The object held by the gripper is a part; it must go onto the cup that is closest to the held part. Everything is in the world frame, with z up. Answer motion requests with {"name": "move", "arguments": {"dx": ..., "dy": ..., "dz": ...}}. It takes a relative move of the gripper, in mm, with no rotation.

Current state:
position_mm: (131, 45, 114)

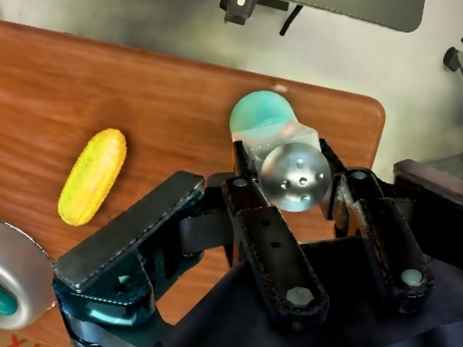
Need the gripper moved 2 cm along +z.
{"name": "move", "arguments": {"dx": 0, "dy": 0, "dz": 20}}
